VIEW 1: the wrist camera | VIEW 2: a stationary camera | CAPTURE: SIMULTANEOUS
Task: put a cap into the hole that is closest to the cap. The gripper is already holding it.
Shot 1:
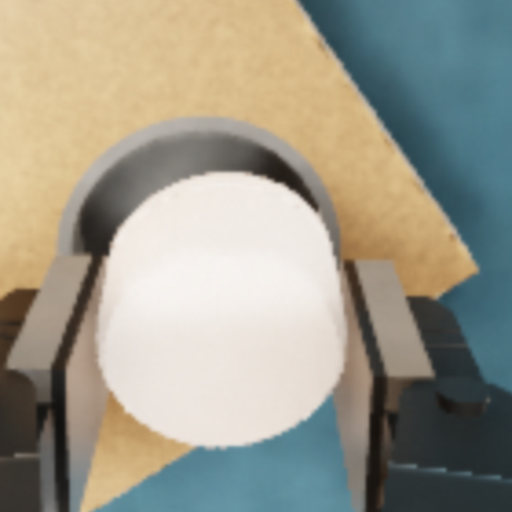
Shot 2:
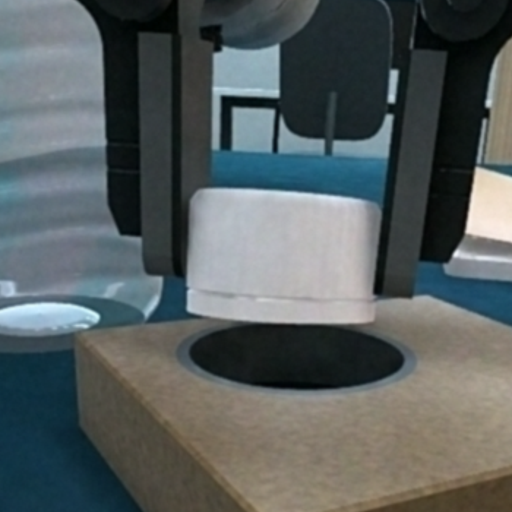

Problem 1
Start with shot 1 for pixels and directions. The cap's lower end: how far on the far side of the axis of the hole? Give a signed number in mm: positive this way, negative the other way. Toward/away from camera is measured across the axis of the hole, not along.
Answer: 0.3

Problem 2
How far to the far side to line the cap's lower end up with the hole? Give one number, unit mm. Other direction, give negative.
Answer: -0.3

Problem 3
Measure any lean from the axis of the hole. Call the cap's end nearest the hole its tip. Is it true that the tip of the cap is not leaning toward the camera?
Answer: No

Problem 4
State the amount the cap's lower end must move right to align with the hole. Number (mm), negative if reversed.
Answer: -3.3
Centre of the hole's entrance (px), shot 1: (198, 252)
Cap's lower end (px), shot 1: (220, 269)
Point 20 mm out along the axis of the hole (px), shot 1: (196, 307)
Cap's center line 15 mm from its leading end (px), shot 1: (219, 331)
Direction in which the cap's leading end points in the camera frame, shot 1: [0.04, -0.47, 0.88]
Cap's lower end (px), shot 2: (279, 318)
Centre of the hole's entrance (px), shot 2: (296, 352)
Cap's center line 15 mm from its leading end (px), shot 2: (286, 229)
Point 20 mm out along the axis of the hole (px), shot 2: (302, 237)
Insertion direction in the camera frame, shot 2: [-0.04, 0.93, 0.38]
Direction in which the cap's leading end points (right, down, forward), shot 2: [-0.08, 0.98, 0.21]
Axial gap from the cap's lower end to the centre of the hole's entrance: 5.9 mm
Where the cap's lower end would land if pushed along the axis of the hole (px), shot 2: (278, 350)
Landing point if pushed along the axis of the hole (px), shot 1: (220, 254)

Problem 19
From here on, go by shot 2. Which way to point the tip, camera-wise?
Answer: Away from the camera.
